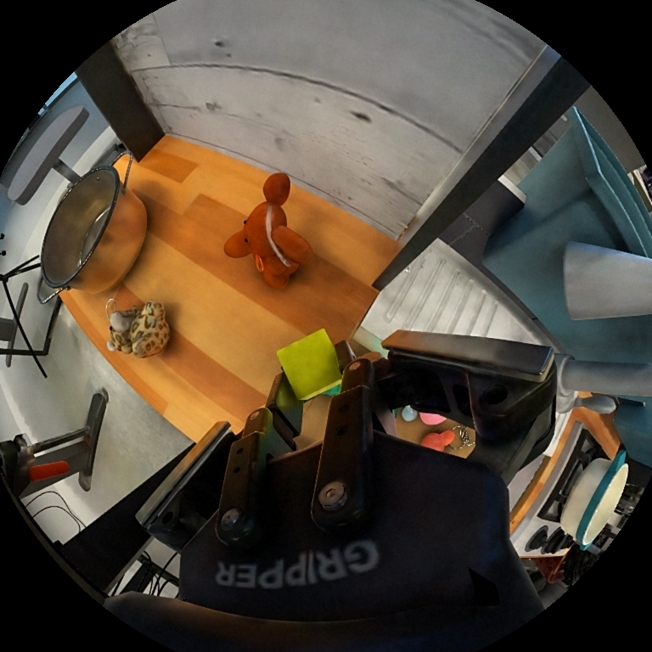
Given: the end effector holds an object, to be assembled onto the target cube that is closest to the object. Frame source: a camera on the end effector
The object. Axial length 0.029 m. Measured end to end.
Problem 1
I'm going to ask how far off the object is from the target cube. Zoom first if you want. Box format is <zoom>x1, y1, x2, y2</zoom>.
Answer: <zoom>260, 280, 400, 420</zoom>
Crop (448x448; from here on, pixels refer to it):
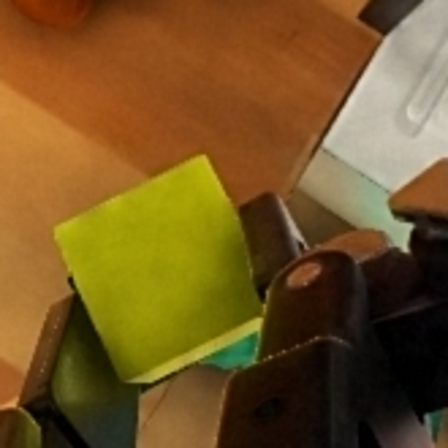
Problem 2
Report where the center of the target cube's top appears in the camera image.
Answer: (160, 305)
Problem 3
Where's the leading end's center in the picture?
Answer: (183, 287)
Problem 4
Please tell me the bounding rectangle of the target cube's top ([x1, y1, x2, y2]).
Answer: [64, 209, 256, 398]
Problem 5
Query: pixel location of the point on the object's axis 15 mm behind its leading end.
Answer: (173, 277)
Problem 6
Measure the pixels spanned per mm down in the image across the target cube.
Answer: 4.8
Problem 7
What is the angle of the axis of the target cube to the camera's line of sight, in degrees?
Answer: 6
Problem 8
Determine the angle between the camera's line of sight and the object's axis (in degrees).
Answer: 9
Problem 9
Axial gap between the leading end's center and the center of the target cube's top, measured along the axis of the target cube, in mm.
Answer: Unclear when looking along the axis: roughly 0 to 12 mm. A look from the side would help.
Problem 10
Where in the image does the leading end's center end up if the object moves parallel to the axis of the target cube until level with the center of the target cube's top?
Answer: (182, 285)
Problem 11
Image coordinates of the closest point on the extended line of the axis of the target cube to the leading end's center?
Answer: (160, 308)
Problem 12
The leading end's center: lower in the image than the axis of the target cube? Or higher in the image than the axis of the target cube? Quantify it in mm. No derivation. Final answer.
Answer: 4.2 mm higher
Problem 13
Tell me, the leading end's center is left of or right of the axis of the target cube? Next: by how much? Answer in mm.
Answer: 4.6 mm right
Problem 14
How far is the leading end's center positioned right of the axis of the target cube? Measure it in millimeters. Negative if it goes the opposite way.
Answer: 4.6
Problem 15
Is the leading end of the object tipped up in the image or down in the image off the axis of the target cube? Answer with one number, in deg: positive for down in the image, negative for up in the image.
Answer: 12
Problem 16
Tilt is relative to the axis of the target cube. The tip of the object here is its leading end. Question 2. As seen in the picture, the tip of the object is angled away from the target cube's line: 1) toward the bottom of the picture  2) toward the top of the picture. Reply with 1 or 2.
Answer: 1
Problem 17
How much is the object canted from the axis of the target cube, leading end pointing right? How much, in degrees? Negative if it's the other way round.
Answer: 7
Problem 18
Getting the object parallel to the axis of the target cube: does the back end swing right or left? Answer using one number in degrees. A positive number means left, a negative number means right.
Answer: -7
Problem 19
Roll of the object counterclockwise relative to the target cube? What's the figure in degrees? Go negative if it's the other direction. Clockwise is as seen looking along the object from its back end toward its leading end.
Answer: -4
